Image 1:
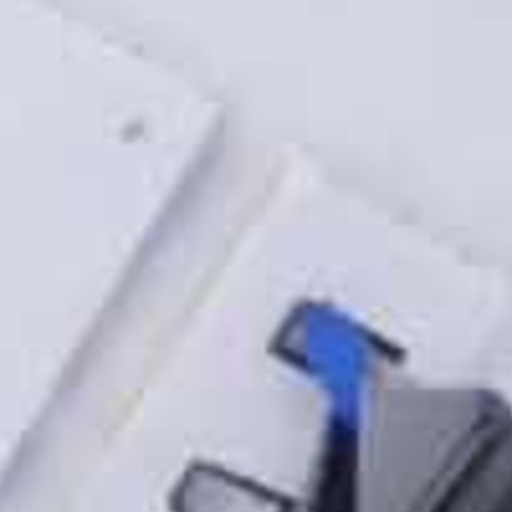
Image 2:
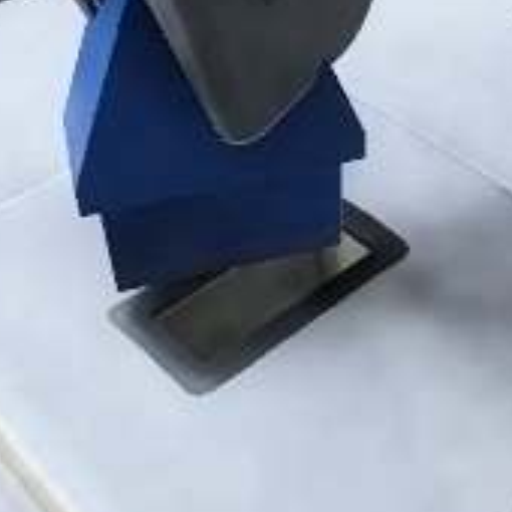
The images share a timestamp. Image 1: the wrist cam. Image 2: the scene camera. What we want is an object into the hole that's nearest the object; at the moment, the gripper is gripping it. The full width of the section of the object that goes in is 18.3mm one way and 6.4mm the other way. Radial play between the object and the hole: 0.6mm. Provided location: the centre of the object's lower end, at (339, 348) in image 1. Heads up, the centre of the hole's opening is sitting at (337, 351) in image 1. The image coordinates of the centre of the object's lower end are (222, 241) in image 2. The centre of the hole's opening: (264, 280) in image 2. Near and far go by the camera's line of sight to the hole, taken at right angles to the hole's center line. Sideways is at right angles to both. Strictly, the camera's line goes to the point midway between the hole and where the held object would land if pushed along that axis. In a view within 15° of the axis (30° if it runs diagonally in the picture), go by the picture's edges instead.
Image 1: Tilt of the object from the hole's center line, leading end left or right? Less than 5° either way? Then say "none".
none

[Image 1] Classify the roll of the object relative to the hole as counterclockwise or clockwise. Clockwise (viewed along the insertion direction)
Clockwise

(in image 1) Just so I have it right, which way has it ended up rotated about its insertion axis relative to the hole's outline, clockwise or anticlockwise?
Clockwise

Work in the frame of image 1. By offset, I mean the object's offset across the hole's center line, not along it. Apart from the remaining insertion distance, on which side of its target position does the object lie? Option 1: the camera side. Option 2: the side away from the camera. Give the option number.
1

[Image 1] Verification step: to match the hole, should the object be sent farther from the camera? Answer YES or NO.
YES

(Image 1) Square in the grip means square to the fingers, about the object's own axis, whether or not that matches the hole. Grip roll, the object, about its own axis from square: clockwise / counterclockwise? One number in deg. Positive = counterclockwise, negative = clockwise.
-28.0

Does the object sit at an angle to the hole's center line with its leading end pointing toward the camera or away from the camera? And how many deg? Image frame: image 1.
Away, 1.1°
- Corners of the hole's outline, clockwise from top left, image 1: (304, 310), (392, 357), (368, 390), (280, 345)
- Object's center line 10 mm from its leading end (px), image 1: (353, 375)
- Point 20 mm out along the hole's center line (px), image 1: (367, 408)
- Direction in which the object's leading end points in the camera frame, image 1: [-0.21, -0.41, 0.89]
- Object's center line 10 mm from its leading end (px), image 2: (211, 144)
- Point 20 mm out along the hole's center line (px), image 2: (254, 82)
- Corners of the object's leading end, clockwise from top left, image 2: (106, 238), (319, 193), (342, 244), (117, 292)
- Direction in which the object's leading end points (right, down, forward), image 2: [0.10, 0.73, 0.67]
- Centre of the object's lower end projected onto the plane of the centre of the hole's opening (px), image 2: (225, 281)
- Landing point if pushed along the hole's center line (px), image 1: (332, 335)
